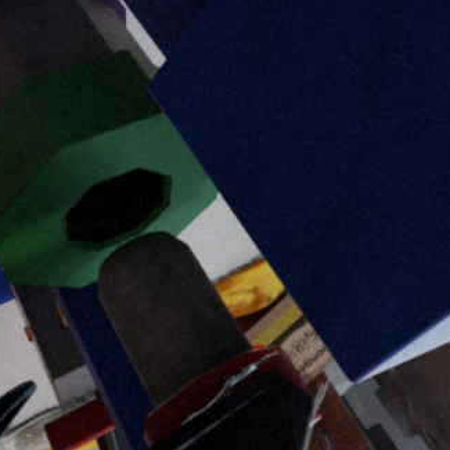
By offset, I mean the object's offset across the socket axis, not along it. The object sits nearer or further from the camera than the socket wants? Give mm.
Further, 2.4 mm.
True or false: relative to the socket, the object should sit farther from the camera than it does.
False
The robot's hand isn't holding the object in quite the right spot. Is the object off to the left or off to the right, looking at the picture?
It's off to the left.
